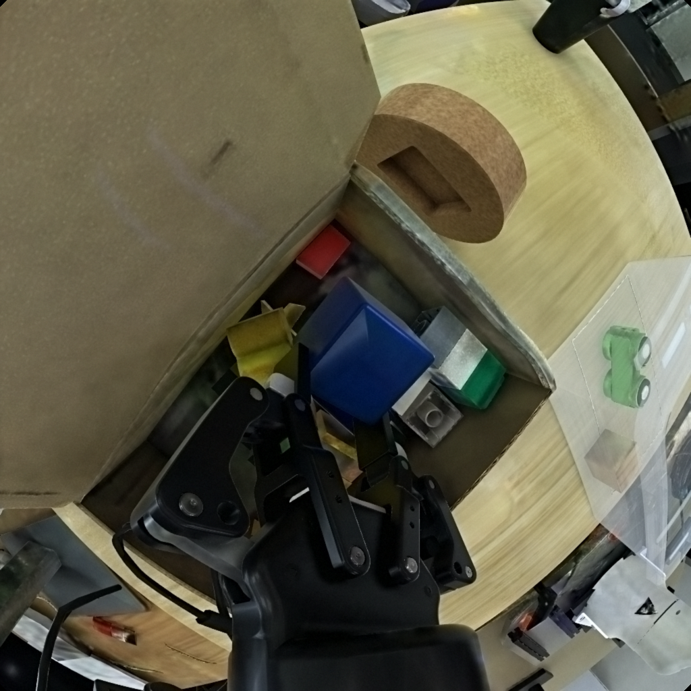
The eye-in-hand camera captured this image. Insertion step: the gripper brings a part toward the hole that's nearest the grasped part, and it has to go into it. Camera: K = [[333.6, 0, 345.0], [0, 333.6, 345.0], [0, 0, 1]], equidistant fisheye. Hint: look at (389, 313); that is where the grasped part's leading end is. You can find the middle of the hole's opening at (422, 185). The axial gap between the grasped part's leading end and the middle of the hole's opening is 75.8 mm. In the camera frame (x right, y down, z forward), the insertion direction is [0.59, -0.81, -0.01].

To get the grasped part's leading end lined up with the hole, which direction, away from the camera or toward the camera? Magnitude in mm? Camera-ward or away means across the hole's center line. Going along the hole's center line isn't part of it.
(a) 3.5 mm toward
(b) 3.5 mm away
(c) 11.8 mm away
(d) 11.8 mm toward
c
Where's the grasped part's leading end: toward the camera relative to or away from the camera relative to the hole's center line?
Toward
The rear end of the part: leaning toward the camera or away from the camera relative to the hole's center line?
Away
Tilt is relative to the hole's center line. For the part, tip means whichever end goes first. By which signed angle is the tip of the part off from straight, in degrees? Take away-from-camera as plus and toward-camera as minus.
-13°
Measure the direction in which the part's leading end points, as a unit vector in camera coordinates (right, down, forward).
[0.63, -0.74, -0.23]
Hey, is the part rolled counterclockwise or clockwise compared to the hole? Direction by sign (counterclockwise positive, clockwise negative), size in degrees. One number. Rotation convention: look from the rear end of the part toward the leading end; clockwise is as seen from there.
-1
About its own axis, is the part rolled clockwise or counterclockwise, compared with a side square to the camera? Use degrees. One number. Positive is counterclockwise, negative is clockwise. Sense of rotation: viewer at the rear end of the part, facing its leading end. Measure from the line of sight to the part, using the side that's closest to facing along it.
-28
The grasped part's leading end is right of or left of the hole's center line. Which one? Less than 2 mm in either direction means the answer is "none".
Right
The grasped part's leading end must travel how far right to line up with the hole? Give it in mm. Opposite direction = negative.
-26.9
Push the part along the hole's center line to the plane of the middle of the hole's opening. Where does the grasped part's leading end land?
(466, 205)
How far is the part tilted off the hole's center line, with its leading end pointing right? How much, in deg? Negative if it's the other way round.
4
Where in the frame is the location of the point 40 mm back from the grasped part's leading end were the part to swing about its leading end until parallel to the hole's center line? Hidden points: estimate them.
(342, 378)
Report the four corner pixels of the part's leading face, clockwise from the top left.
(344, 273), (405, 322), (438, 358), (365, 300)
